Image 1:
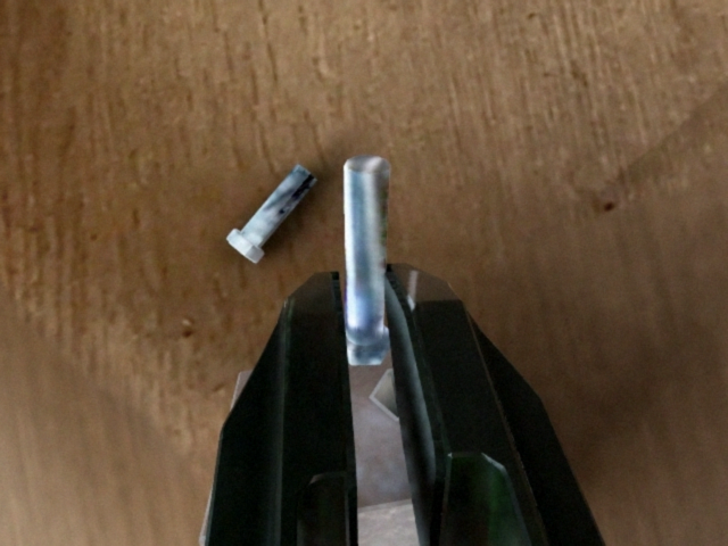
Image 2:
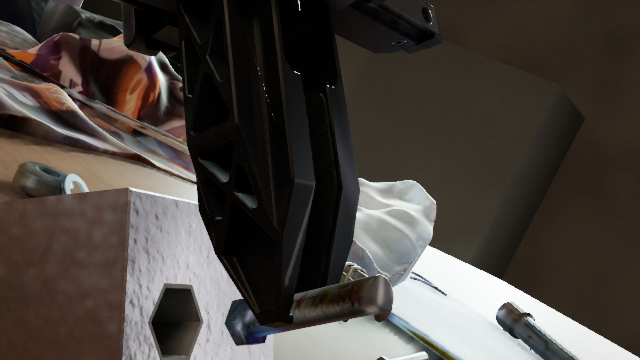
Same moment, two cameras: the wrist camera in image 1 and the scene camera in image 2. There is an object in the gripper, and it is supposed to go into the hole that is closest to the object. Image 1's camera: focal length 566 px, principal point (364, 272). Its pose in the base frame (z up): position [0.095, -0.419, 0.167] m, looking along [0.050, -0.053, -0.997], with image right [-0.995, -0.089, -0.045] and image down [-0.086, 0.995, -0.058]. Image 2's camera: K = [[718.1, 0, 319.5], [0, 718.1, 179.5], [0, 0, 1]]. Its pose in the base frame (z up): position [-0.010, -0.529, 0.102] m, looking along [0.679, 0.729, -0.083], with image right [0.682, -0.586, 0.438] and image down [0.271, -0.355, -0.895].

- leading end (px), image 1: (363, 348)
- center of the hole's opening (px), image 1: (413, 389)
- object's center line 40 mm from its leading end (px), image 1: (368, 167)
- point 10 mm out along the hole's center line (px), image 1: (406, 351)
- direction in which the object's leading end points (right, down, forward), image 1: [-0.02, 0.82, 0.57]
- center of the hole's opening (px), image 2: (177, 322)
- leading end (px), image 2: (242, 323)
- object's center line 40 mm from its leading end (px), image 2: (380, 293)
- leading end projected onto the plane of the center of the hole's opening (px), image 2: (200, 322)
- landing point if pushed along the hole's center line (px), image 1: (374, 396)

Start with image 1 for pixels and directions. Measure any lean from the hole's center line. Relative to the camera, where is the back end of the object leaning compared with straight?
Toward the camera

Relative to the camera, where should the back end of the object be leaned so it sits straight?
Away from the camera

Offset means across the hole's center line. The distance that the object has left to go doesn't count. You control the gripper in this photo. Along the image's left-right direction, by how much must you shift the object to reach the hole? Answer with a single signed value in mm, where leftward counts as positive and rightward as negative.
-8.3 mm

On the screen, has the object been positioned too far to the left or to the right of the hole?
It has been positioned too far to the left.

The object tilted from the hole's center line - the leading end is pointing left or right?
left

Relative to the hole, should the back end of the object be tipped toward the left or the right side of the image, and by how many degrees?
Toward the left side, 11 degrees
